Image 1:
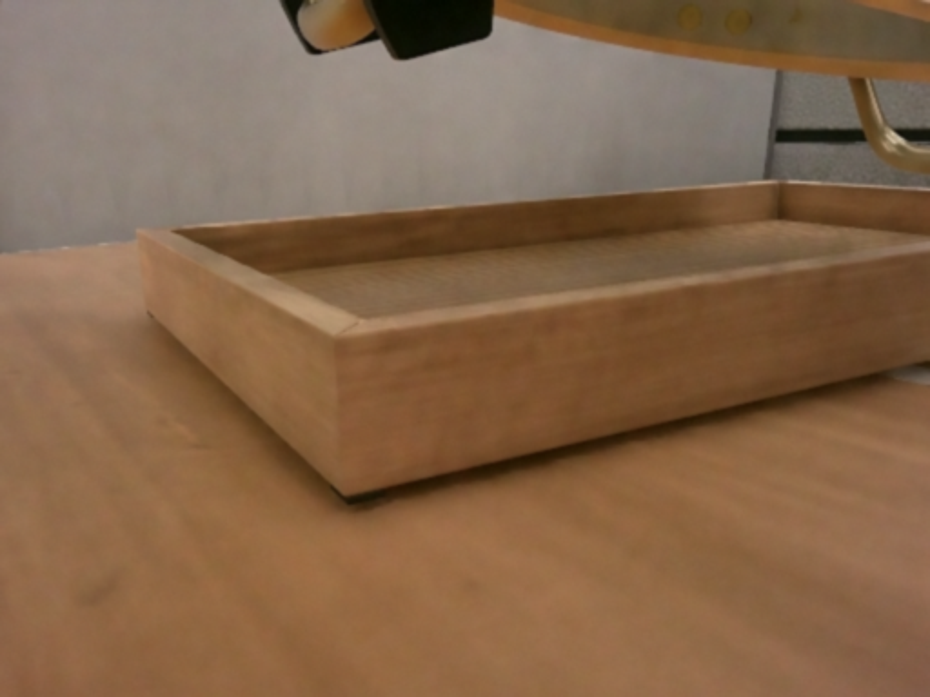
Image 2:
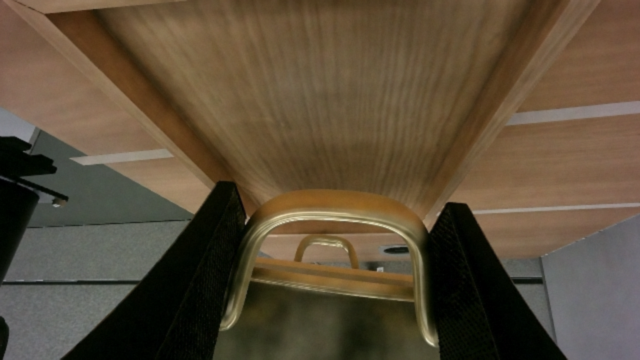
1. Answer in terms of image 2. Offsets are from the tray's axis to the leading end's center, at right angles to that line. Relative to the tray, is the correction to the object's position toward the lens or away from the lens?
Toward the lens
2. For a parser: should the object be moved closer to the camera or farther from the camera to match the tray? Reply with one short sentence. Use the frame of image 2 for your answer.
It should be moved closer to the camera.
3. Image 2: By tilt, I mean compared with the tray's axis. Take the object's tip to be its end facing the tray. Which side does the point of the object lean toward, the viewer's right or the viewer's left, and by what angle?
The viewer's right, 6°
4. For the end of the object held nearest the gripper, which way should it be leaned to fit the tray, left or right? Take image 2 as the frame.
right
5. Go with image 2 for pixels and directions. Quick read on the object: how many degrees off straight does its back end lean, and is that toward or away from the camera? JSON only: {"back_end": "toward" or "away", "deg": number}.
{"back_end": "away", "deg": 11}
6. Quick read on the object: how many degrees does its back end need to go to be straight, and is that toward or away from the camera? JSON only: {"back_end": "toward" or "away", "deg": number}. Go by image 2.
{"back_end": "toward", "deg": 11}
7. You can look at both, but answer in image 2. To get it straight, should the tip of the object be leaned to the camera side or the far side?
Lean it 11° to the far side.
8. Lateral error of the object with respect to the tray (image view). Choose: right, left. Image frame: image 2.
Right
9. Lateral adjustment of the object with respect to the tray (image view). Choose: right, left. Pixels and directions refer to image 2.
Left
